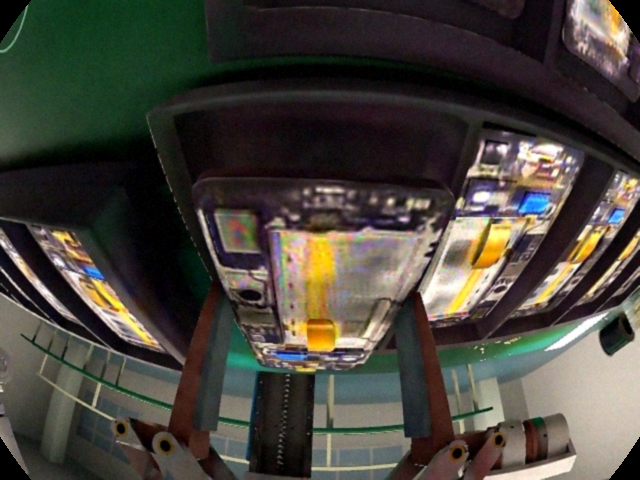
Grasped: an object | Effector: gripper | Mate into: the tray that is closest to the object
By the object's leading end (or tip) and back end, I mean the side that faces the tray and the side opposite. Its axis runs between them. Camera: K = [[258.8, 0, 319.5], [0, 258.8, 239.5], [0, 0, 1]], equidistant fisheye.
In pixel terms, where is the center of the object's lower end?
x=315, y=315

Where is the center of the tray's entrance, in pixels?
x=320, y=288

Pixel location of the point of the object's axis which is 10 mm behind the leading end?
x=314, y=333

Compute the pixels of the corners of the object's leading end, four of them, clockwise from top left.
x=193, y=167, x=455, y=181, x=360, y=362, x=260, y=359

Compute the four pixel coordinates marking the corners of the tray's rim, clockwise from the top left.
x=171, y=114, x=472, y=116, x=378, y=349, x=262, y=346

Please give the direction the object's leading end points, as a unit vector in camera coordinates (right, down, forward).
[0.00, -0.71, 0.70]

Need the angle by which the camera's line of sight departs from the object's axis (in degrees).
62°

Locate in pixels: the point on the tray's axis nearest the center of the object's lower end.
x=319, y=307

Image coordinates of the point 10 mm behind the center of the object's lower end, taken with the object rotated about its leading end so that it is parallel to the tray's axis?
x=314, y=333

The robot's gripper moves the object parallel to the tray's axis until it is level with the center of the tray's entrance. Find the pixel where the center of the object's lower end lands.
x=315, y=296

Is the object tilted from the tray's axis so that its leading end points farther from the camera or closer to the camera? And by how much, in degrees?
0°

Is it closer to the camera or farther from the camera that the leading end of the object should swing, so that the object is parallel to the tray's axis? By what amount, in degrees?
0°

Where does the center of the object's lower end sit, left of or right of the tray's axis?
left

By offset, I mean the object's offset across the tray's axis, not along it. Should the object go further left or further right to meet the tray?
right

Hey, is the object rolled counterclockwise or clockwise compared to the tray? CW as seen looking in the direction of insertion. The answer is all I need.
clockwise

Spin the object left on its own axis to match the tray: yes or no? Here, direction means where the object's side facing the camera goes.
yes

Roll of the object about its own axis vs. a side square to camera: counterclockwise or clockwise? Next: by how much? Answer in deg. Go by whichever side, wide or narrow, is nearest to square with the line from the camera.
clockwise, 2°

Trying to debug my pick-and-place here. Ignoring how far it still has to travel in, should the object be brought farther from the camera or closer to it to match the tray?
Closer

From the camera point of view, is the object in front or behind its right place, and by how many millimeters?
Behind, 7.9 mm
